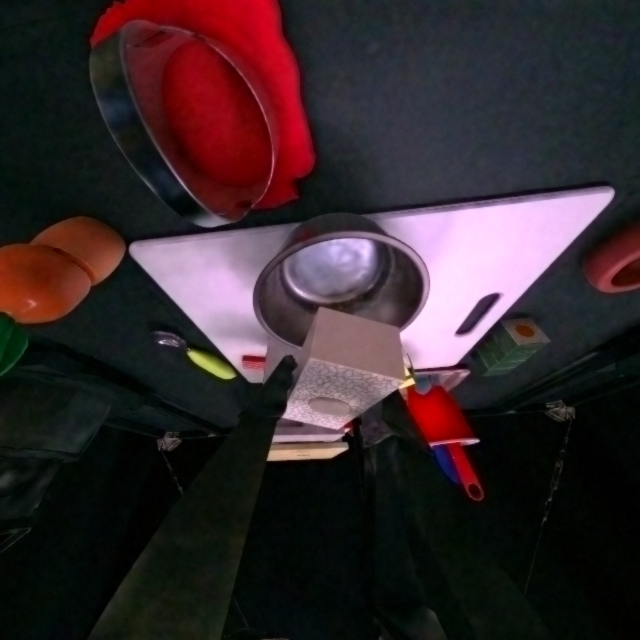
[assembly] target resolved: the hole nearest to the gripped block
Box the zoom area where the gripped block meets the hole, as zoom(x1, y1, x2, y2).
zoom(240, 310, 430, 500)
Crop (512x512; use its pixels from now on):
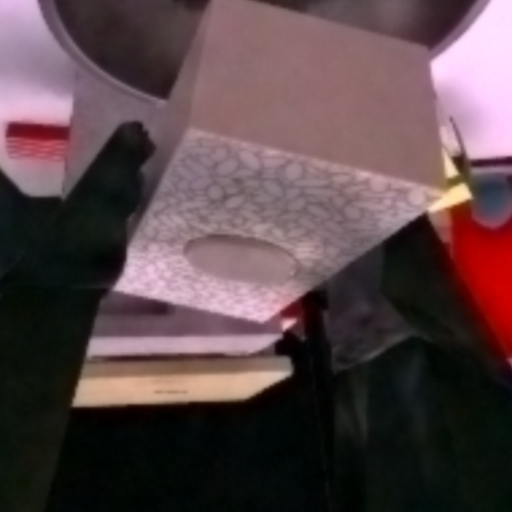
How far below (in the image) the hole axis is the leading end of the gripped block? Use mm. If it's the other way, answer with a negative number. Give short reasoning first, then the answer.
Leading end at [194, 251], hole at [127, 279]
Gap along the axis ≈ 90.3 mm
Pushed straight in, it lands at [141, 333]
Its miss has a component of 53.8 px toward the bottom of the picture
Scale that way ≈ 3.1 px/mm
Offset = 53.8 / 3.1 = 17.4 mm
Answer: +17.4
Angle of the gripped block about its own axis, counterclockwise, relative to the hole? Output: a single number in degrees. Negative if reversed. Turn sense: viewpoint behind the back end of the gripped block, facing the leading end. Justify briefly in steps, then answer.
Across its leading end, its midline runs from [119, 234] to [267, 268]
Matched to the hole, that would run from [117, 250] to [267, 253]
So it's rolled about 11° clockwise
Answer: -11
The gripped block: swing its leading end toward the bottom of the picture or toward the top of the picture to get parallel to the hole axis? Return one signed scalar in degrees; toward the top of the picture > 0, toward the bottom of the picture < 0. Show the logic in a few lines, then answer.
Leading end at [194, 251]
50 mm back along its center line: [261, 151]
If it were straight, that would be at [260, 150]
The difference has a component of 0.9 px toward the bottom of the picture
At about 5.96 px/mm, that's 0.9 / 5.96 = 0.2 mm
Its back end leans asin(0.2 / 50) = 0° that way
Answer: 0
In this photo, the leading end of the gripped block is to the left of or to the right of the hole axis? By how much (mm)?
Right, 6.4 mm
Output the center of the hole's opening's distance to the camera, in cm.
22.3 cm
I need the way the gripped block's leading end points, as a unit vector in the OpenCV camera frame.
[-0.23, 0.61, 0.75]
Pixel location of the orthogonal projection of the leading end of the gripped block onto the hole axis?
[170, 175]
